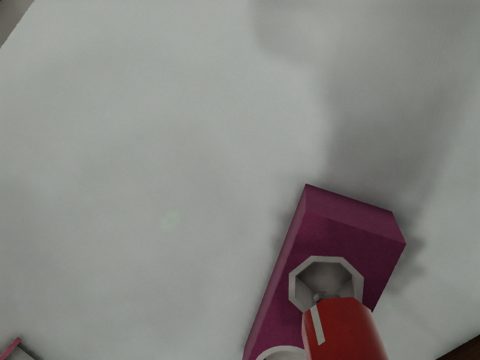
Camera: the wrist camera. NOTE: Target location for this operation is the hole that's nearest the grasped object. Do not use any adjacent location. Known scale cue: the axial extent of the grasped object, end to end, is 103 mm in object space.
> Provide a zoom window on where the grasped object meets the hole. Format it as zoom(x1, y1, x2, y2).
zoom(260, 180, 440, 360)
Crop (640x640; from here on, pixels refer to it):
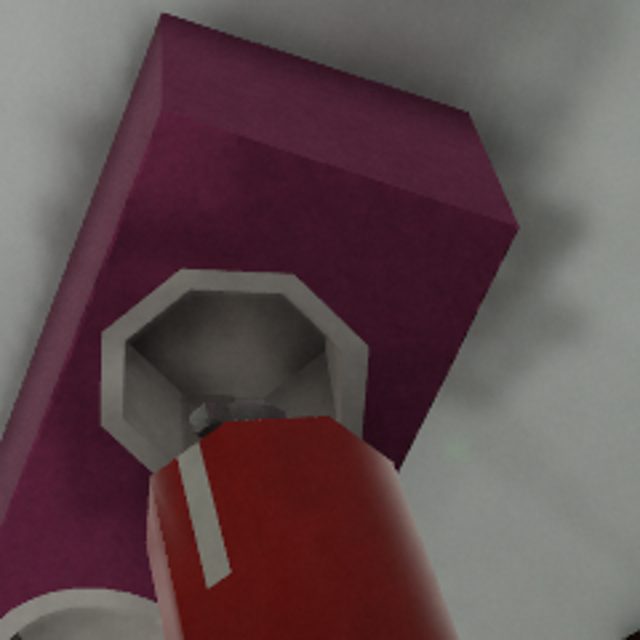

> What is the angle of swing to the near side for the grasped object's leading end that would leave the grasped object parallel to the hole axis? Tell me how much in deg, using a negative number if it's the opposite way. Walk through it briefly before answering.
If it were straight, the grasped object would be seen about 34° from end-on
It's seen about 48° from end-on
Its rear end leans 48 - 34 = 14° to the far side, so its leading end points to the near side
Answer: -14

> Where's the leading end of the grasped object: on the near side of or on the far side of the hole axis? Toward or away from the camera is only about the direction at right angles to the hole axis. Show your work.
Leading end at [244, 422], hole at [231, 386]
Gap along the axis ≈ 18.1 mm
Pushed straight in, it lands at [239, 357]
Its miss has a component of 29.0 px to the near side
Scale that way ≈ 5.41 px/mm
Offset = 29.0 / 5.41 = 5.4 mm
Answer: near side

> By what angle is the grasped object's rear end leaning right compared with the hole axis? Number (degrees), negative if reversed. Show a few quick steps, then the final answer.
Leading end at [244, 422]
30 mm back along its center line: [292, 591]
If it were straight, that would be at [255, 553]
The difference has a component of 34.6 px right
At about 7.66 px/mm, that's 34.6 / 7.66 = 4.5 mm
Its rear end leans asin(4.5 / 30) = 9° that way, so its leading end points left
Answer: 9

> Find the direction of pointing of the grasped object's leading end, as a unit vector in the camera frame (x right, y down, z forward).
[-0.05, -0.53, 0.85]
